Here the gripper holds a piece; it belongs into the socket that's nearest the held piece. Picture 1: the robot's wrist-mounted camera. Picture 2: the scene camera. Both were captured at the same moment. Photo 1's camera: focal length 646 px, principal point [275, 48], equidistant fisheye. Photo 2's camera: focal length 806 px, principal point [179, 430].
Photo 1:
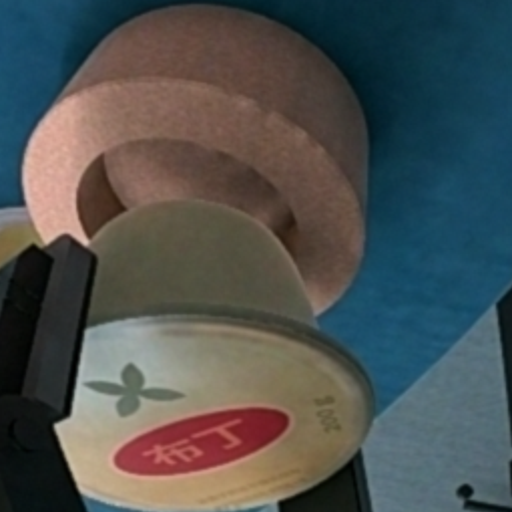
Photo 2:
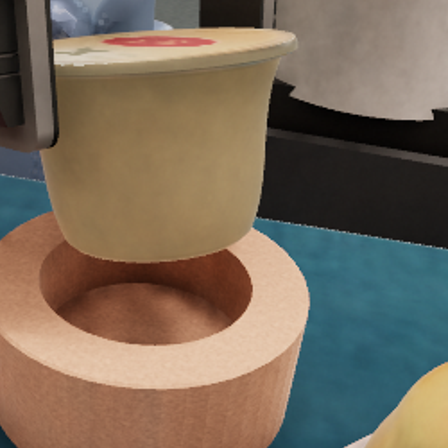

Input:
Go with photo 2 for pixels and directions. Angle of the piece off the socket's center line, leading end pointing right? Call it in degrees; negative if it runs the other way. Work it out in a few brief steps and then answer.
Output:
Leading end at [158, 233]
50 mm back along its center line: [145, 42]
If it were straight, that would be at [171, 54]
The difference has a component of 26.4 px left
At about 3.97 px/mm, that's 26.4 / 3.97 = 6.6 mm
Its rear end leans asin(6.6 / 50) = 8° that way, so its leading end points right
Answer: 8
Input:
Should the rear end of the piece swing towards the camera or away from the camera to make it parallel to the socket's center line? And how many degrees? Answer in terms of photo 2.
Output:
towards, 14°
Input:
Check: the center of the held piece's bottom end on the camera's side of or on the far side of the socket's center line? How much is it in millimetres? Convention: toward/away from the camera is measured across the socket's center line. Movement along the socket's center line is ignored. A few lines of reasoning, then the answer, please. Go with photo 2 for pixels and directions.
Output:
Photo 2: leading end at [158, 233], socket at [146, 278]
Photo 1: leading end at [185, 277], socket at [184, 231]
Let g be the gap along the axis, d the offset away from photo 2's camera, and s the offset to the right in photo 2
s ≈ 2.8 mm
In photo 2 it looks 13.2 mm out along the axis: 0.83 g + 0.56 d = 13.2
In photo 1 it looks 4.3 mm across the axis (right is positive): 0.99 d + 0.14 s = 4.3
Solving: g = 13.2 mm, d = 3.9 mm
Answer: far side, 3.9 mm
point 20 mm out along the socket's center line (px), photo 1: [165, 285]
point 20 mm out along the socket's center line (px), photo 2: [150, 218]
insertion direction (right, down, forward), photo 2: [-0.08, 0.71, 0.70]
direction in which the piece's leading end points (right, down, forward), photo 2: [0.05, 0.86, 0.51]
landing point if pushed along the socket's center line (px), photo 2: [156, 272]
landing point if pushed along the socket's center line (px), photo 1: [197, 241]
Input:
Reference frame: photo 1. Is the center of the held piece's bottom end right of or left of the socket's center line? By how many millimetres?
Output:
right, 4.3 mm
